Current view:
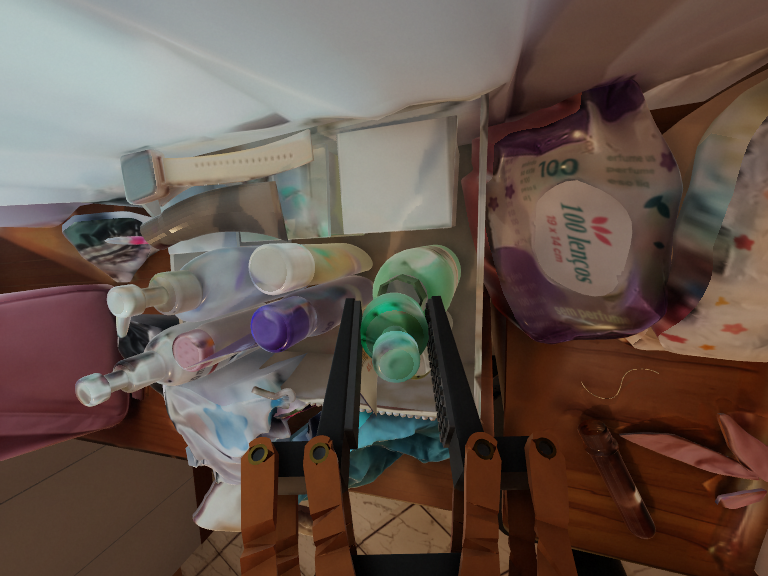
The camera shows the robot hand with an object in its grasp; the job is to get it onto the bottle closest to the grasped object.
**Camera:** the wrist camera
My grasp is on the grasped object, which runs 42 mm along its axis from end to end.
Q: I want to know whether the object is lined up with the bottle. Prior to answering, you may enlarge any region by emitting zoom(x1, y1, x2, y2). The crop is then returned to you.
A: zoom(300, 240, 460, 400)
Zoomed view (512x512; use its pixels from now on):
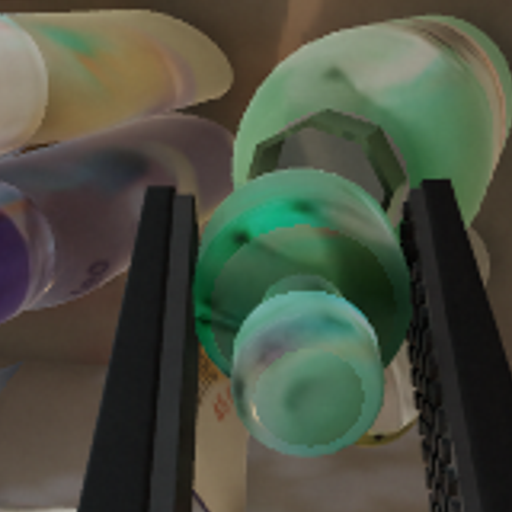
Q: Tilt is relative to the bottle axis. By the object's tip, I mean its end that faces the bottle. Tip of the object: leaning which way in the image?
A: Left
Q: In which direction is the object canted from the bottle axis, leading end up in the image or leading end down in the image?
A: up
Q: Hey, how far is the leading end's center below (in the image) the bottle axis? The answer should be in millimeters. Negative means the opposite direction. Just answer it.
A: 9
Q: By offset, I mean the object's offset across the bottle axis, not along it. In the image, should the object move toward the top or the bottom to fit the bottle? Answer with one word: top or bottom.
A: top
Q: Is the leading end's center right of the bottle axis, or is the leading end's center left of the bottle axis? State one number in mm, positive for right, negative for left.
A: 1
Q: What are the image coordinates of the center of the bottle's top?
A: (315, 196)
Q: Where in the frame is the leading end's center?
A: (299, 263)
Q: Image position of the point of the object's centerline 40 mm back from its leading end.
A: (308, 389)
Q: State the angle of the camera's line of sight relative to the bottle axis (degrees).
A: 19°
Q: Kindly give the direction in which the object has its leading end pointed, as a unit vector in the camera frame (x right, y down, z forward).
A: [0.00, -0.29, 0.96]
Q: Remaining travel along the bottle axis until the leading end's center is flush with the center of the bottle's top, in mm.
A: 14 mm
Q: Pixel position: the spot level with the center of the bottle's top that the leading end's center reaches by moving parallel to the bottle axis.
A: (319, 243)
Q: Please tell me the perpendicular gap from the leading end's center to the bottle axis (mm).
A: 9 mm
